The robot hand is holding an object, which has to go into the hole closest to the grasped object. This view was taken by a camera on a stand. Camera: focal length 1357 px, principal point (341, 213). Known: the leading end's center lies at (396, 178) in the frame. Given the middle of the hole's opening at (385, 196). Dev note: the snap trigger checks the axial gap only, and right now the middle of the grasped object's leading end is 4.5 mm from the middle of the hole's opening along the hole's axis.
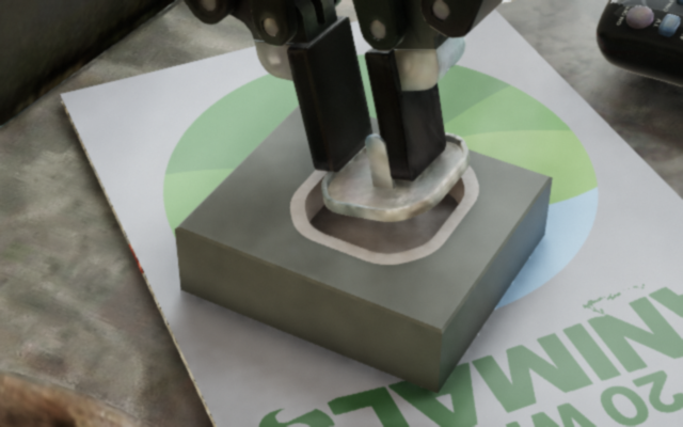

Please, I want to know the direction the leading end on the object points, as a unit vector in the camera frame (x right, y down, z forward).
[0.18, 0.83, 0.53]
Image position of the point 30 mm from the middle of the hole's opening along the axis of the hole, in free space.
(388, 104)
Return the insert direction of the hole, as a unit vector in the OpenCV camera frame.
[0.00, 0.76, 0.65]
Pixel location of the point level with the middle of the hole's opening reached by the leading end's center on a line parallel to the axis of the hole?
(396, 191)
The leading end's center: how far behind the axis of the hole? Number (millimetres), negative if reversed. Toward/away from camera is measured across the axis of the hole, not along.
2
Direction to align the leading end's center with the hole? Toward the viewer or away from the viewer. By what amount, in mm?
2 mm toward
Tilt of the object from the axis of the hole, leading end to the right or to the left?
right
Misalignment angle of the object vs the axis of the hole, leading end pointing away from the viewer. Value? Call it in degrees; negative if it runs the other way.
-7.0
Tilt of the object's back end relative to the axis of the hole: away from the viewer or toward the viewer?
away
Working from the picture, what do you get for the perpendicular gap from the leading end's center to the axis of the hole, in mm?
4
